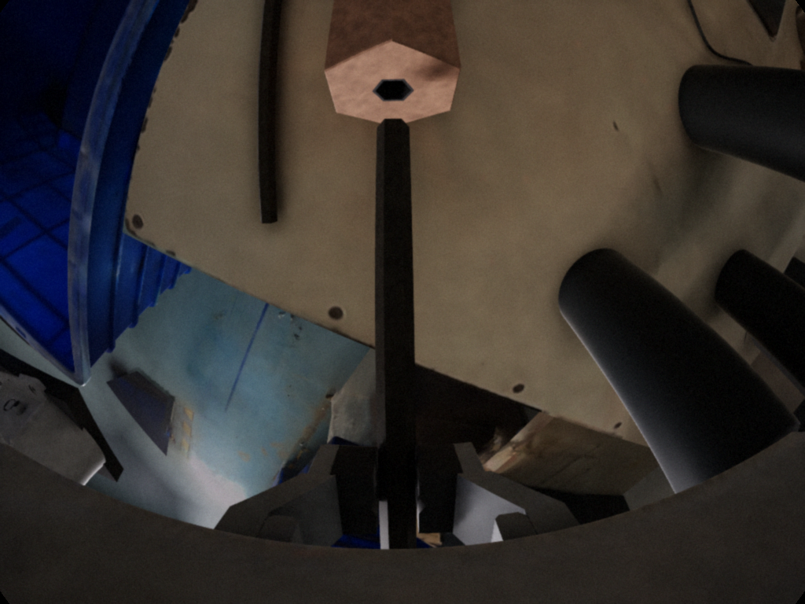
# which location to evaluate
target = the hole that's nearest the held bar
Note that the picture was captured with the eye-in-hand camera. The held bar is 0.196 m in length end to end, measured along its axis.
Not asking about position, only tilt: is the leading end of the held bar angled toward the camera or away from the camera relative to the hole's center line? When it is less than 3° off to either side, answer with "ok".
Away
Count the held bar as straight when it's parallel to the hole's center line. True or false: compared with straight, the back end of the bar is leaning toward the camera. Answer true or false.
true
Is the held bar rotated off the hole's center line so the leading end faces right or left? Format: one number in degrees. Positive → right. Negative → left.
1
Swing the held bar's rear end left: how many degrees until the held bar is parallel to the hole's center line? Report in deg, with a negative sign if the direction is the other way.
-1
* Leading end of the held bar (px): (393, 127)
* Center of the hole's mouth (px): (393, 90)
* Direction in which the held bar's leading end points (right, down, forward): [-0.01, -0.99, 0.15]
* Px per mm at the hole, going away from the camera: 1.8
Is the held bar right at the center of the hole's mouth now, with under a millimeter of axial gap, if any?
No
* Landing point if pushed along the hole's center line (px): (392, 90)
